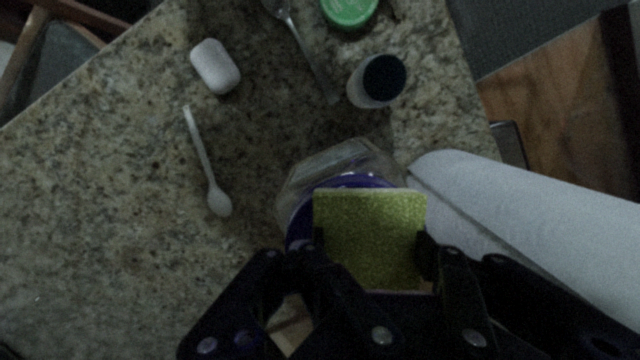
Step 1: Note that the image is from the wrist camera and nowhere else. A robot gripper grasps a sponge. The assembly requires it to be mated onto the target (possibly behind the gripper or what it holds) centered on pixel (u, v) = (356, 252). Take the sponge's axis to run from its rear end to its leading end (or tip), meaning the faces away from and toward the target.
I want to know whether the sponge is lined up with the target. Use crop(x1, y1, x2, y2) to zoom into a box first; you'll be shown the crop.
crop(230, 100, 490, 360)
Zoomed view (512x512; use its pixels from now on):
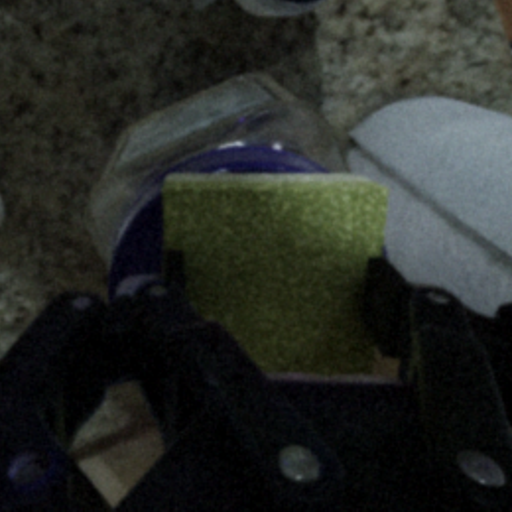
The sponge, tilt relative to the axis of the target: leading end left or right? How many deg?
1 deg left
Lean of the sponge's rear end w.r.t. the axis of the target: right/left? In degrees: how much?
1 deg right
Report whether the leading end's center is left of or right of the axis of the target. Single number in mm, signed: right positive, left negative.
1.1
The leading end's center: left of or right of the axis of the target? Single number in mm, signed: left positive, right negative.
-1.1
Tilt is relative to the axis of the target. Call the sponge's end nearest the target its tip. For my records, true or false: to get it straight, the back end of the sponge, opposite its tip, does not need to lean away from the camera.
False
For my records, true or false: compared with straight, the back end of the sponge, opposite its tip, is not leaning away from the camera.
True
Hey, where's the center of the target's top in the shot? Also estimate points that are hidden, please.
[249, 299]
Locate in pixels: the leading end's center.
[257, 321]
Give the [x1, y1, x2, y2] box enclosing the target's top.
[109, 166, 391, 411]
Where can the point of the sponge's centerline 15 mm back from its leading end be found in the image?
[264, 345]
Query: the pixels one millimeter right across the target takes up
2.5
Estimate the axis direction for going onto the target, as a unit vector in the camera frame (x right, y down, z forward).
[0.01, -0.29, 0.96]
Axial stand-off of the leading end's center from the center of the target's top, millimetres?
12.8 mm
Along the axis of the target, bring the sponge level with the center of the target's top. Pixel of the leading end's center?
[252, 300]
